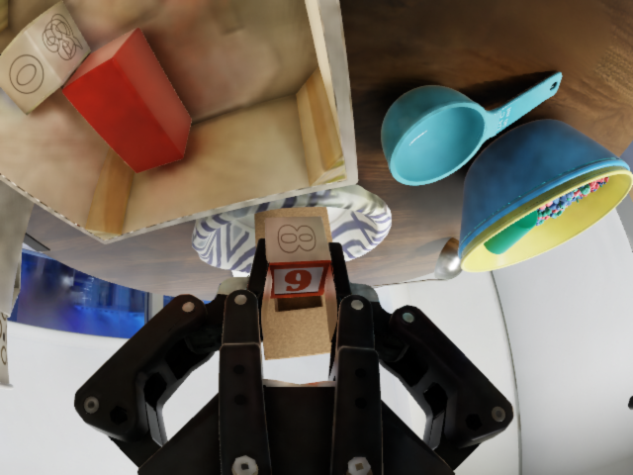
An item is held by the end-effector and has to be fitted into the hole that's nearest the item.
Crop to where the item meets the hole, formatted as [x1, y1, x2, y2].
[250, 220, 360, 330]
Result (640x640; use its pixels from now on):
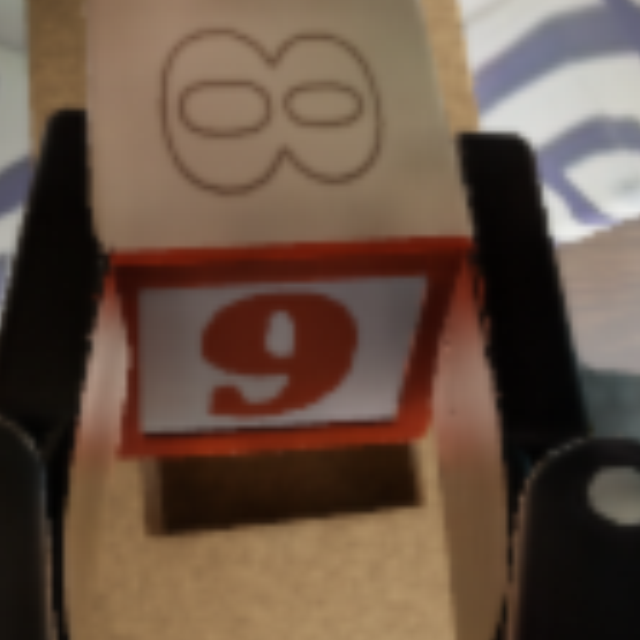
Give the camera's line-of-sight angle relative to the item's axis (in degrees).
34
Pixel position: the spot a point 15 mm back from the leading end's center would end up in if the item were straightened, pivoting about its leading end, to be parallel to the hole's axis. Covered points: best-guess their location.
[237, 264]
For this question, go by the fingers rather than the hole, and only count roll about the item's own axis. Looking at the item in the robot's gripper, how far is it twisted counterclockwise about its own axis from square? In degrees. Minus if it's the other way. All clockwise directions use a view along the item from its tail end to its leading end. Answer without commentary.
8
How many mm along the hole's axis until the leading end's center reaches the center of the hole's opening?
Hard to tell from nearly end-on: probably 17 to 36 mm. A side view would settle it.
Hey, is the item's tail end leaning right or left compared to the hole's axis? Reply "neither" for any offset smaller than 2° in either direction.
right
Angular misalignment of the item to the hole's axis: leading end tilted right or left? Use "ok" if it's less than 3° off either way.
left
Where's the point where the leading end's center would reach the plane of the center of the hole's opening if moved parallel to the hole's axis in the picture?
[268, 382]
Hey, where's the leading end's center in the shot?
[250, 314]
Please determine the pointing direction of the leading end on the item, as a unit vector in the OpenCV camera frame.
[-0.12, 0.67, 0.74]
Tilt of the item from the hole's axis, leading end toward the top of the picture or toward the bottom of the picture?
down
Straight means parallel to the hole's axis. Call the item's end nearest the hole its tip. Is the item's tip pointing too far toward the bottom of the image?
Yes
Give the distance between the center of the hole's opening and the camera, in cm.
17.4 cm
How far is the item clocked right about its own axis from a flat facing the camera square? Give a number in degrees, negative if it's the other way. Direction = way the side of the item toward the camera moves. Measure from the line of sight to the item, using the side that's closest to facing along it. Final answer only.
10
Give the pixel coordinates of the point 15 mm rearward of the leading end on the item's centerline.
[259, 215]
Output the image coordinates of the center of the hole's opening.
[270, 384]
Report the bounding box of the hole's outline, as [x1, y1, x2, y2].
[122, 234, 427, 538]
